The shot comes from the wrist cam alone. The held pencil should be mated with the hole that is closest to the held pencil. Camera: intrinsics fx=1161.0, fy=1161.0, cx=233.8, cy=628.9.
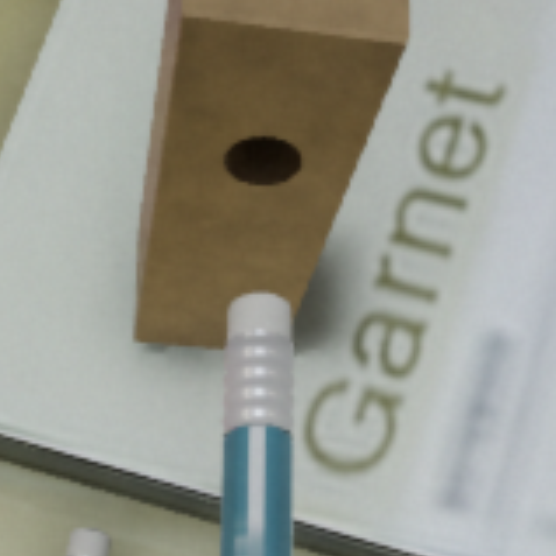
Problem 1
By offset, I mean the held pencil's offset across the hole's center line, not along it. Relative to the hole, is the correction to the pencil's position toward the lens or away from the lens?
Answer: Away from the lens
